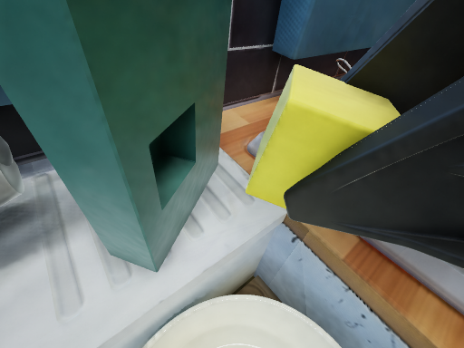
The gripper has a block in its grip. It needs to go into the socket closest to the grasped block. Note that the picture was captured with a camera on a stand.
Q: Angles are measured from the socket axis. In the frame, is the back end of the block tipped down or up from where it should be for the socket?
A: down

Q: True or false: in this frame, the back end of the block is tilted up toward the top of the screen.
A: False

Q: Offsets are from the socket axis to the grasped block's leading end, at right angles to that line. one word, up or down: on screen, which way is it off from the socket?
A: up

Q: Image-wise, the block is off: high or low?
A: High

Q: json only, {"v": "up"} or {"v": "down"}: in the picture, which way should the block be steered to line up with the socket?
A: {"v": "down"}

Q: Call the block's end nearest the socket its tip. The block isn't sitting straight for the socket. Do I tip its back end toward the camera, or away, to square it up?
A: Toward

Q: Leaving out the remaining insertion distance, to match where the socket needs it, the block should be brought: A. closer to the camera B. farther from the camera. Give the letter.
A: B

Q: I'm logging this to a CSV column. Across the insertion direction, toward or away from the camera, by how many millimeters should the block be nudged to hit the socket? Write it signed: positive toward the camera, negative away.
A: -11
